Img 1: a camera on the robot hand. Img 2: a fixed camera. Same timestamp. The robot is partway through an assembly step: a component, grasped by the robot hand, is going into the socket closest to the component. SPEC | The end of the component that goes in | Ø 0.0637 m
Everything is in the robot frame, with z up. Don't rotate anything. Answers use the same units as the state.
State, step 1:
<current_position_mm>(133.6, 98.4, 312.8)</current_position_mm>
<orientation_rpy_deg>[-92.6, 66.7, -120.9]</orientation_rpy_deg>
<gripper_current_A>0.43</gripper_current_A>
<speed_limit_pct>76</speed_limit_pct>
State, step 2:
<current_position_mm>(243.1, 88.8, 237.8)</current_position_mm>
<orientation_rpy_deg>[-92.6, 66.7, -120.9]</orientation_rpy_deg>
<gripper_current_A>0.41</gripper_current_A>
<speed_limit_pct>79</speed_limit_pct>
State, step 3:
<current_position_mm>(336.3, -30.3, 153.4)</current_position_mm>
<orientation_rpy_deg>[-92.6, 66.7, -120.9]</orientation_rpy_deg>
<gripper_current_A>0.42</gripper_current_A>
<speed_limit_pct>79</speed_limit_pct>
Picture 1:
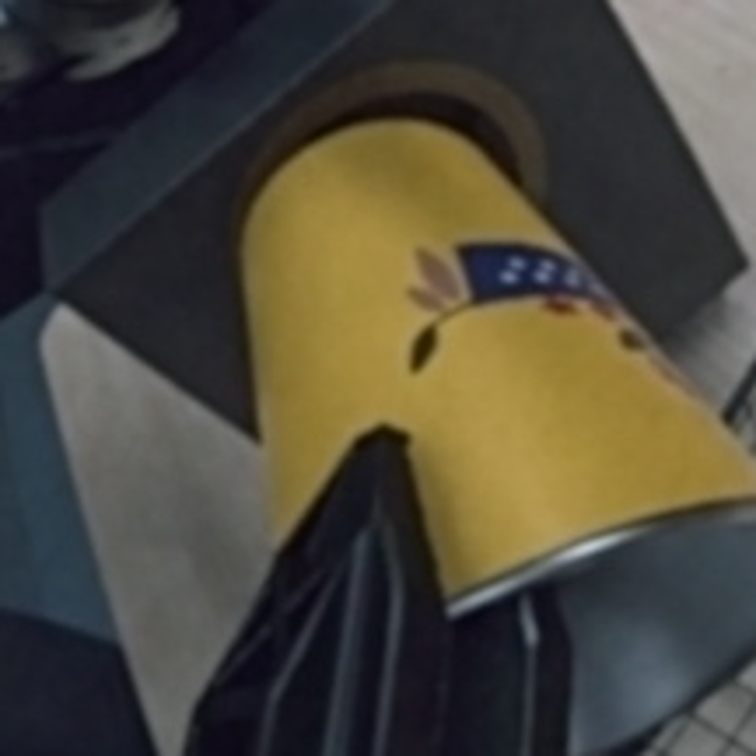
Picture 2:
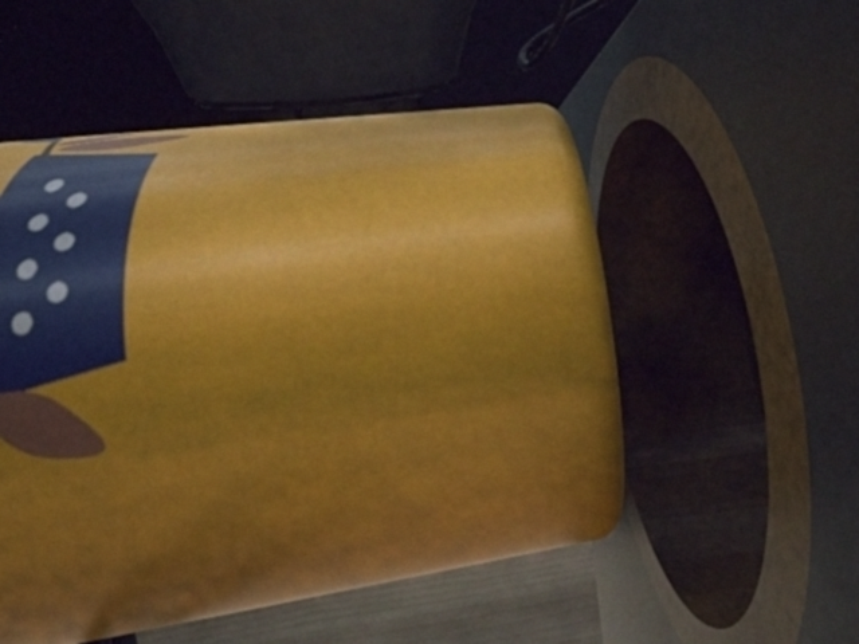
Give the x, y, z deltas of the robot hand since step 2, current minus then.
(93.2, -119.1, -84.4)
